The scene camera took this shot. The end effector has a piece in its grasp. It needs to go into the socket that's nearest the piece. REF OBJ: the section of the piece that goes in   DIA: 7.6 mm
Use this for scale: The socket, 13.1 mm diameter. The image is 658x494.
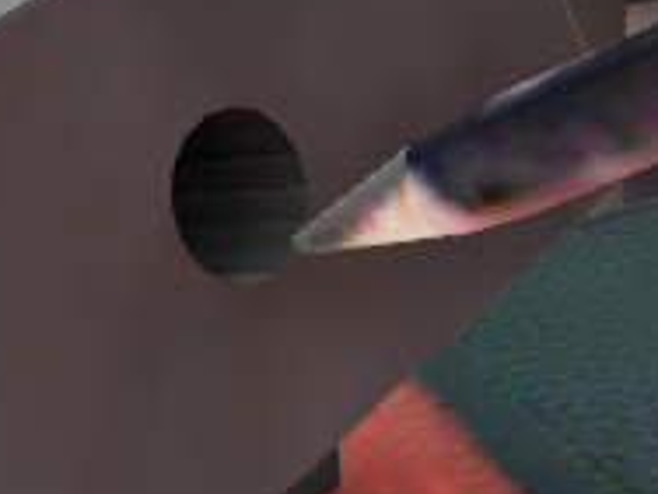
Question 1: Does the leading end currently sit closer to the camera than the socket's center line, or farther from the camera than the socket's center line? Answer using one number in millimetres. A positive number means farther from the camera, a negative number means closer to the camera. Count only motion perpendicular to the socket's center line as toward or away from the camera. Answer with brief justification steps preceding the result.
Leading end at [300, 244], socket at [241, 195]
Gap along the axis ≈ 4.8 mm
Pushed straight in, it lands at [255, 246]
Its miss has a component of 10.6 px farther from the camera
Scale that way ≈ 10.46 px/mm
Offset = 10.6 / 10.46 = 1.0 mm
Answer: 1.0
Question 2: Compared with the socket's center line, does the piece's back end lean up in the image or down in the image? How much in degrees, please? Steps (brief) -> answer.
Leading end at [300, 244]
20 mm back along its center line: [507, 156]
If it were straight, that would be at [511, 235]
The difference has a component of 78.6 px up in the image
At about 15.34 px/mm, that's 78.6 / 15.34 = 5.1 mm
Its back end leans asin(5.1 / 20) = 15° that way, so its leading end points down in the image
Answer: Up, 15°
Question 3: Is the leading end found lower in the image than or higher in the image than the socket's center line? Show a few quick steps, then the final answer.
Leading end at [300, 244], socket at [241, 195]
Gap along the axis ≈ 4.8 mm
Pushed straight in, it lands at [255, 246]
Its miss has a component of 51.4 px down in the image
Scale that way ≈ 13.76 px/mm
Offset = 51.4 / 13.76 = 3.7 mm
Answer: Lower
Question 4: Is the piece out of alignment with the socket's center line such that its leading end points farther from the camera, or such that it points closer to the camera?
Closer
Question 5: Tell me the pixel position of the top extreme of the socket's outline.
[236, 105]
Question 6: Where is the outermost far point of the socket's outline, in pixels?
[307, 193]
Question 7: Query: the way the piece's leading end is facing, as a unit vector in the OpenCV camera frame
[-0.76, 0.29, 0.59]
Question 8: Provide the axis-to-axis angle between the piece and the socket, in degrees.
15°
